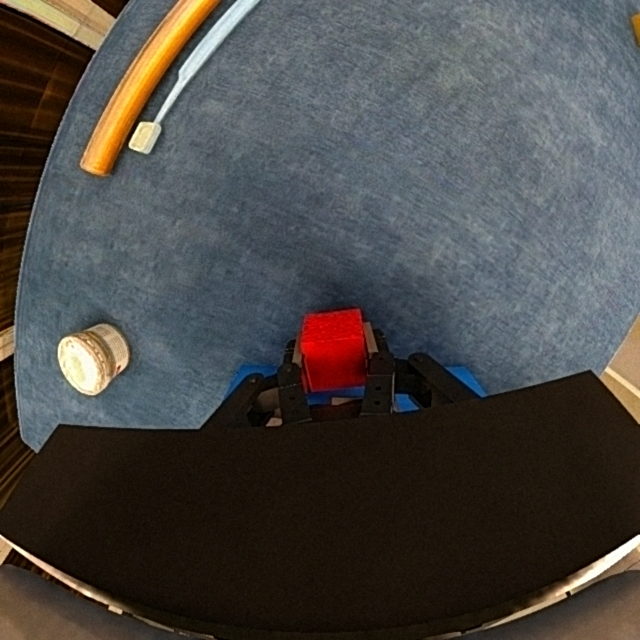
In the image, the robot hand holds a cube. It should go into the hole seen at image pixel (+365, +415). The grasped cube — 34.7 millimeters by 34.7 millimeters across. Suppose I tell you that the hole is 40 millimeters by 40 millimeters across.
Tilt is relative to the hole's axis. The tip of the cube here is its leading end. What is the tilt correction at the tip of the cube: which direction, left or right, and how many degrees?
Left, 8°
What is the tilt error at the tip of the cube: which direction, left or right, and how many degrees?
Right, 8°
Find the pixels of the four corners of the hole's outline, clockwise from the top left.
(332, 397), (392, 397), (403, 436), (332, 437)
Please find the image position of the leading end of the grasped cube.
(339, 371)
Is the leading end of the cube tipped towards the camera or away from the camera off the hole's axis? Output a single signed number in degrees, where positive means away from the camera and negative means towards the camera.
9
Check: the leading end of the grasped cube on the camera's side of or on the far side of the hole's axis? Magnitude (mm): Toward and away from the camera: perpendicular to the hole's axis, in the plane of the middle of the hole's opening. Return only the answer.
23.2 mm to the far side
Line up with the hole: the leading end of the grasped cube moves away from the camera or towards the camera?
Towards
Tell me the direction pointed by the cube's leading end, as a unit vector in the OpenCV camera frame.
[0.16, 0.88, 0.45]
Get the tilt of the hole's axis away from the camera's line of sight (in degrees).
53
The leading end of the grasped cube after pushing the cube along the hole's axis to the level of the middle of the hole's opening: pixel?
(338, 393)
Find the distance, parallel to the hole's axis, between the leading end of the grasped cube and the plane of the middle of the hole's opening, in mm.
16.7 mm
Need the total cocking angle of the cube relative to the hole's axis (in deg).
12
